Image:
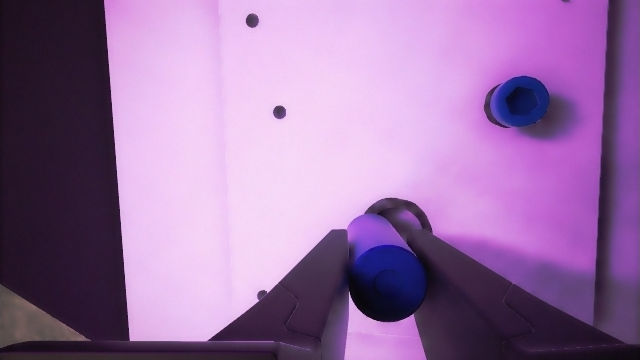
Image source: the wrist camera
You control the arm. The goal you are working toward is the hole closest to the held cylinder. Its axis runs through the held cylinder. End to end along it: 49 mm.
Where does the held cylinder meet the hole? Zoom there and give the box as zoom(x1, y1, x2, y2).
zoom(300, 190, 470, 360)
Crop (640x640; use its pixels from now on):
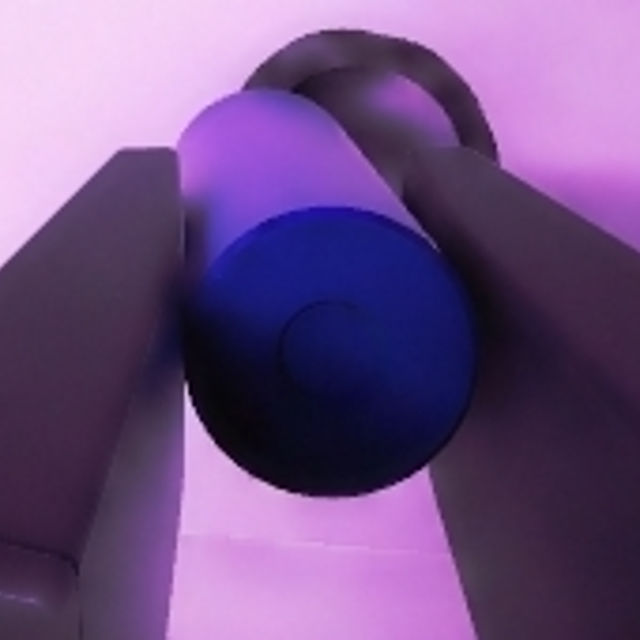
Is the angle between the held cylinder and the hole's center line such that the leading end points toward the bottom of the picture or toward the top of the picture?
Down
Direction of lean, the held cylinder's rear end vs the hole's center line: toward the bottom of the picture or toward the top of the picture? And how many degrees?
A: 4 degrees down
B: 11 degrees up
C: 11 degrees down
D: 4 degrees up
D
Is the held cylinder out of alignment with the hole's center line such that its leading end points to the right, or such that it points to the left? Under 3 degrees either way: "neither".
Left
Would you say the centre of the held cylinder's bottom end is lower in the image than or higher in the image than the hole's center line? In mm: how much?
1 mm lower
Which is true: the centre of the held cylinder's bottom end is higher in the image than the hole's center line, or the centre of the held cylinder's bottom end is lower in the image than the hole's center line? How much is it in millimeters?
1 mm lower
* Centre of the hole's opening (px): (358, 165)
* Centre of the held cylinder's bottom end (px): (262, 181)
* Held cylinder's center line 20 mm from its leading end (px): (284, 234)
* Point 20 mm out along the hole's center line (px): (342, 232)
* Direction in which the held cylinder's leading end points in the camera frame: [0.04, -0.05, 1.00]
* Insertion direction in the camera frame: [0.22, -0.11, 0.97]
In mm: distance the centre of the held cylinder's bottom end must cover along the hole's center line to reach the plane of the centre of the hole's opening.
Hard to tell when looking along the axis: about 0 to 12 mm. A side view would help.
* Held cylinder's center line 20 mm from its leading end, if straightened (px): (231, 251)
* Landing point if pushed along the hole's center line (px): (265, 177)
